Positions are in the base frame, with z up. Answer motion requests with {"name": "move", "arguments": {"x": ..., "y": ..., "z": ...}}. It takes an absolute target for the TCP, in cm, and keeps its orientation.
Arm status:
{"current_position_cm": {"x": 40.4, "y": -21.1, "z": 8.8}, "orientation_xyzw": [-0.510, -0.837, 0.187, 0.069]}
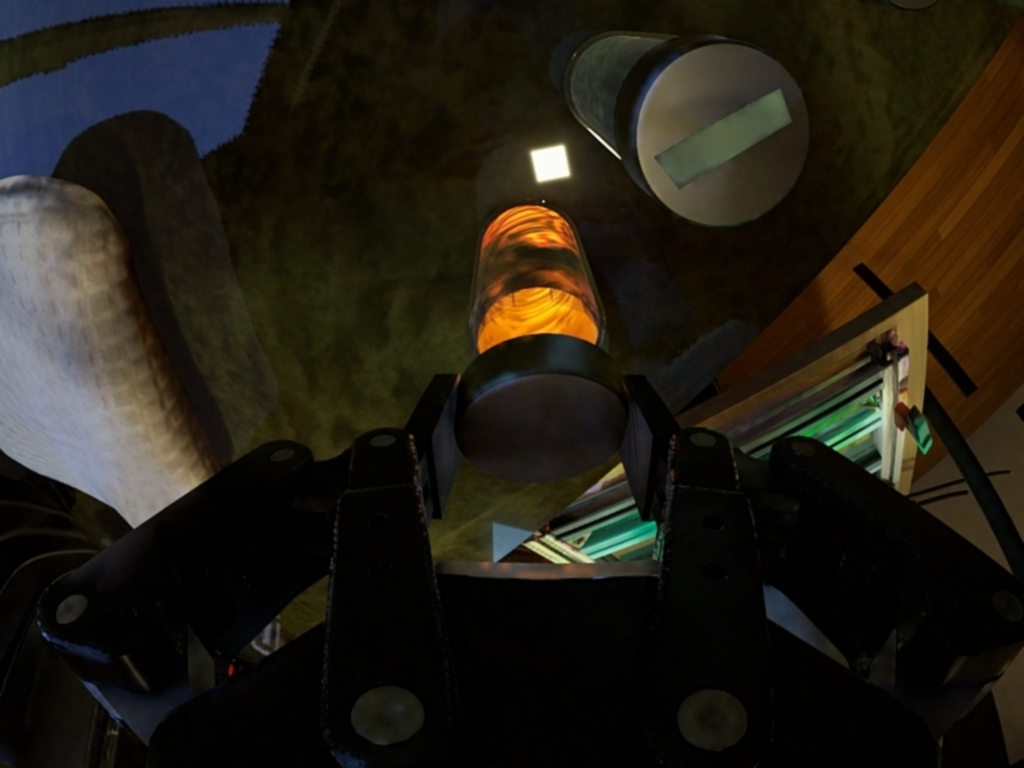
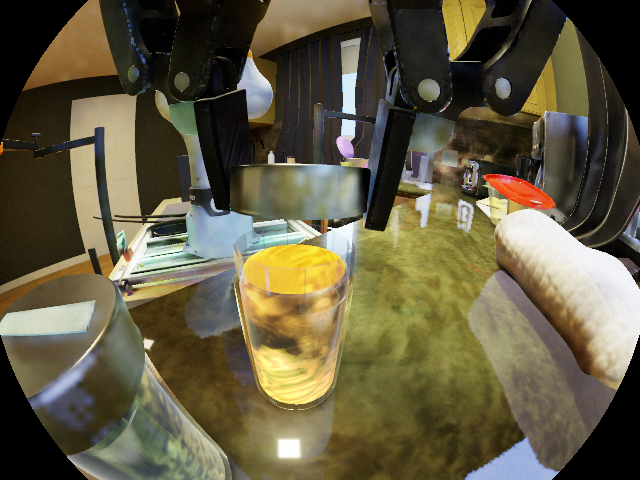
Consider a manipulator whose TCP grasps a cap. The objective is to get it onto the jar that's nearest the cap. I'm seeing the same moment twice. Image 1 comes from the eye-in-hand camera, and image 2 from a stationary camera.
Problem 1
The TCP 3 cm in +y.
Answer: {"name": "move", "arguments": {"x": 40.4, "y": -18.1, "z": 8.8}}
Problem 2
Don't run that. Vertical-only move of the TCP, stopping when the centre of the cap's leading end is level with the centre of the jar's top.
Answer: {"name": "move", "arguments": {"x": 40.4, "y": -21.1, "z": 7.7}}
